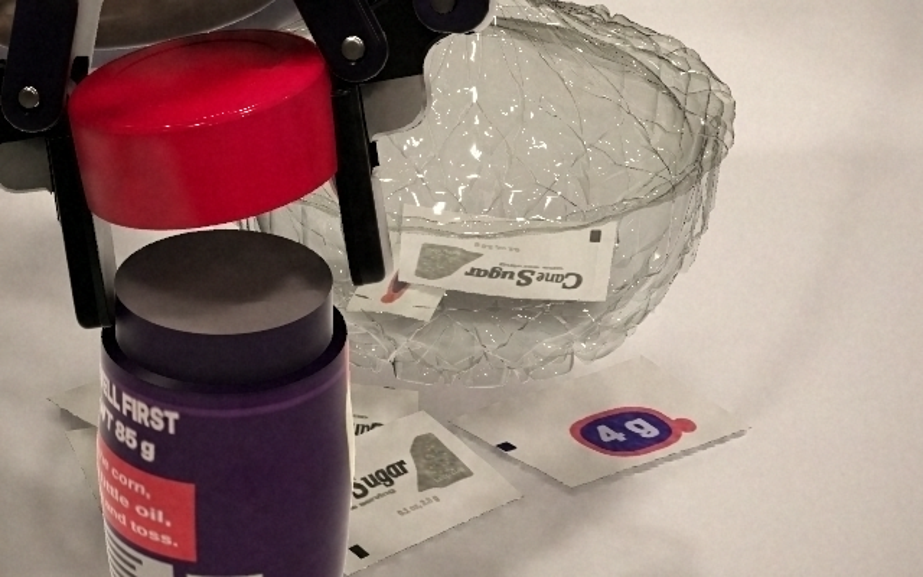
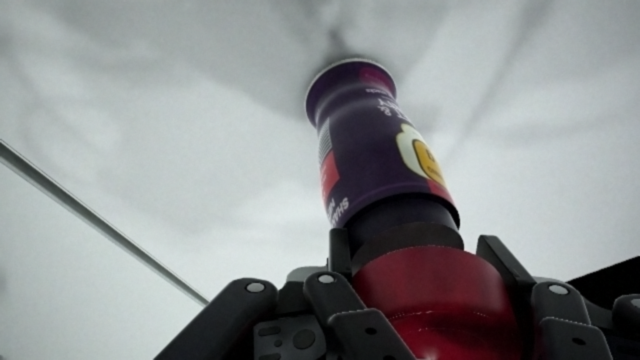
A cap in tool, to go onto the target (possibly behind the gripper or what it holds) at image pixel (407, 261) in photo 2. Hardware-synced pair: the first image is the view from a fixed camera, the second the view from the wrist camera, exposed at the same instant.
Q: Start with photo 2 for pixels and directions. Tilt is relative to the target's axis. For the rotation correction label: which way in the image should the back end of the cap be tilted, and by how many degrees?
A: Right, 8°
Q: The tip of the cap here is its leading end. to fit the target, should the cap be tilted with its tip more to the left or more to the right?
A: left
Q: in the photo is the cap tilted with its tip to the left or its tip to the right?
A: right
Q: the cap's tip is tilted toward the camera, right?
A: no
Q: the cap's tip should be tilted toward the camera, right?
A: yes
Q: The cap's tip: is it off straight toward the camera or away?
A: Away, by 8°.
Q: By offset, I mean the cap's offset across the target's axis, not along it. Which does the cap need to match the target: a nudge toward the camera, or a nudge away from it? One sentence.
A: It needs a nudge away from the camera.
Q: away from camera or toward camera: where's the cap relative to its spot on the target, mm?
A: toward camera, 5.9 mm
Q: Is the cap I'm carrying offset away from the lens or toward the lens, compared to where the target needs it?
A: It's offset toward the lens.
